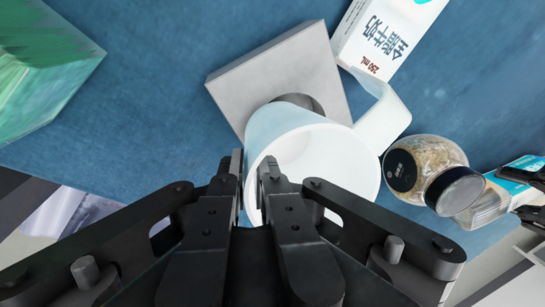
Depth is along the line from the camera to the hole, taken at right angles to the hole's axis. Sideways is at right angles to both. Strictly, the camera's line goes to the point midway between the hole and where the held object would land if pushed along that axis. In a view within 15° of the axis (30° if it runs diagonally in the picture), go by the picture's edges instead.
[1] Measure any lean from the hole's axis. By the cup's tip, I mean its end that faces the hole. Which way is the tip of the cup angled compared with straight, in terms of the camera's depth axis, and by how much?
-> Away from the camera, 6°
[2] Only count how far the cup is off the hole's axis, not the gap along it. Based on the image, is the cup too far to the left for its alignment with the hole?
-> Yes
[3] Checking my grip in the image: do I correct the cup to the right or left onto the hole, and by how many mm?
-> Right, 13.6 mm
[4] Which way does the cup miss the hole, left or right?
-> left
